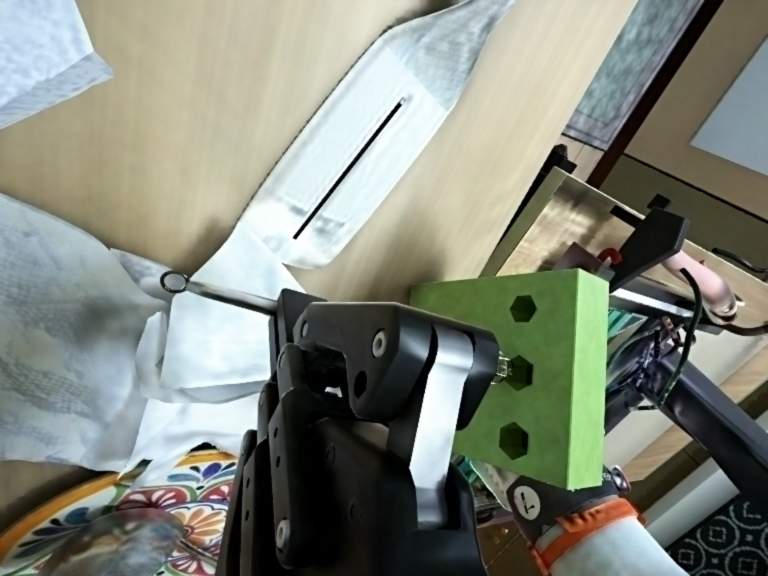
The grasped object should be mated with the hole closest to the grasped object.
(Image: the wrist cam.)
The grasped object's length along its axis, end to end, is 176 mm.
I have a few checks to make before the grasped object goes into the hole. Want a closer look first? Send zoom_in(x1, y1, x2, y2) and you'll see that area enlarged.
zoom_in(460, 320, 560, 420)
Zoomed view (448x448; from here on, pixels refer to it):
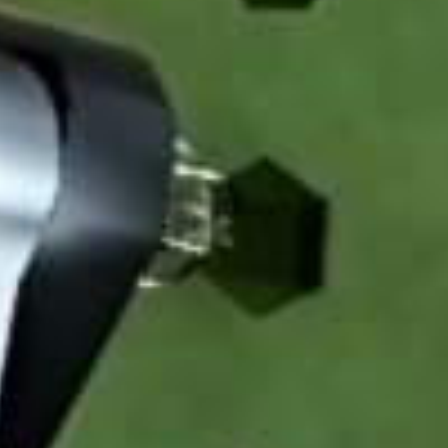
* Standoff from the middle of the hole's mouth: 0.3 cm
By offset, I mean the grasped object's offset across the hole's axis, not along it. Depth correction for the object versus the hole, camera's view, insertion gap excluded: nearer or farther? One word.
nearer
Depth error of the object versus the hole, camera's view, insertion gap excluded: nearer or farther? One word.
farther
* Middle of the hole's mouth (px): (260, 237)
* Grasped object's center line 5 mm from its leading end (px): (193, 218)
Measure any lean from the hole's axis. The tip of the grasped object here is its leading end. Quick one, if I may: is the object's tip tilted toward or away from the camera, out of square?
Toward
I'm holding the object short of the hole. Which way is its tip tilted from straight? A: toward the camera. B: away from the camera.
A
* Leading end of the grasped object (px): (223, 226)
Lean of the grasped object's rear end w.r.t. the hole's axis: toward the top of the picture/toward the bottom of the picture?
Up
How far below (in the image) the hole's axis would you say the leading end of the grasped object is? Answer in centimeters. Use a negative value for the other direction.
-0.1
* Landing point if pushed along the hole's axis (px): (236, 228)
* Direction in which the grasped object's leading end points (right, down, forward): [0.86, 0.28, 0.43]
